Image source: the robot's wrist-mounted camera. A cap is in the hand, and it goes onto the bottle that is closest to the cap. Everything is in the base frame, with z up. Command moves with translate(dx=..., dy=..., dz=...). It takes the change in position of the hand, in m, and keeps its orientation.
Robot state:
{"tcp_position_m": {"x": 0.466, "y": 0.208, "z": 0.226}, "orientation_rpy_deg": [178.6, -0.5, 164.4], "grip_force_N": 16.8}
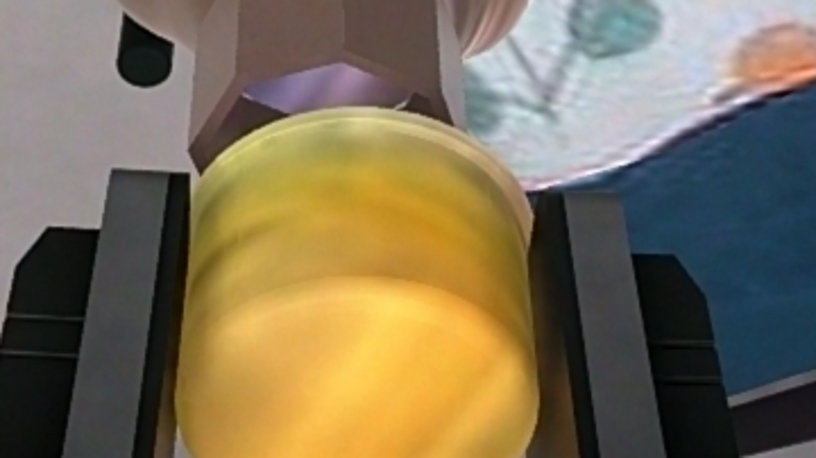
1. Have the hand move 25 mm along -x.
translate(dx=-0.025, dy=0.000, dz=0.000)

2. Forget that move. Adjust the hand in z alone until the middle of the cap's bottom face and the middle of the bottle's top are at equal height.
translate(dx=0.000, dy=0.000, dz=-0.009)

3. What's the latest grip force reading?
16.8 N
